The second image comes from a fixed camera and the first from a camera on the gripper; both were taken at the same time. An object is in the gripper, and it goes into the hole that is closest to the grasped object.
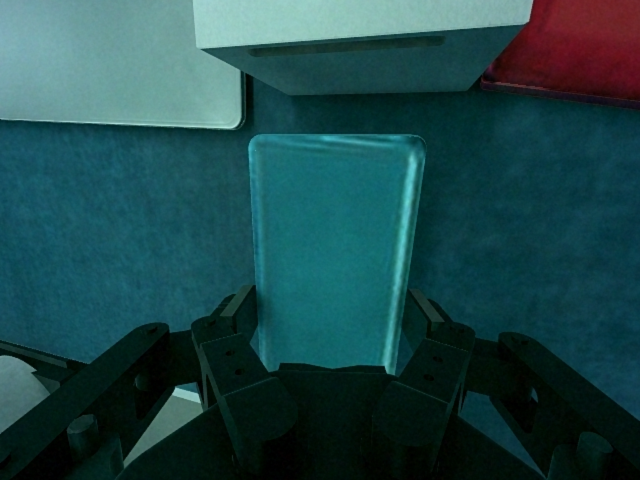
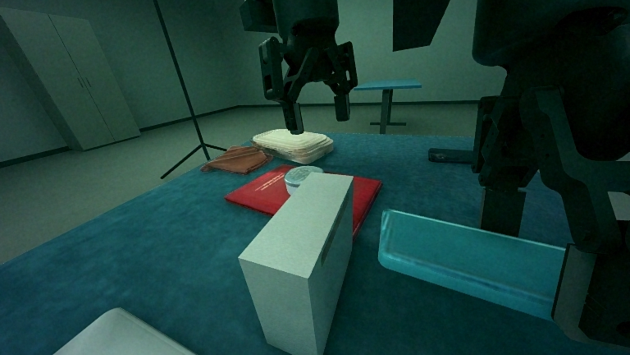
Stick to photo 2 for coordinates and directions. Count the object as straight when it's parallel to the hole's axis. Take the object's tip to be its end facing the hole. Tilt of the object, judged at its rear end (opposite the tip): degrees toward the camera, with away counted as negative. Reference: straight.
-4°

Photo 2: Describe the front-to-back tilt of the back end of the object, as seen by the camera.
Leaning away from the camera

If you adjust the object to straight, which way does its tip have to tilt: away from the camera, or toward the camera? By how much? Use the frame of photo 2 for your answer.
Away from the camera, 4 degrees

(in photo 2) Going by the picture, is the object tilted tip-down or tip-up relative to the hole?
tip-up

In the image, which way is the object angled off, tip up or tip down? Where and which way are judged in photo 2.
Tip up

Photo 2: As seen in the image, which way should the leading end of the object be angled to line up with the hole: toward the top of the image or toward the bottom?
bottom
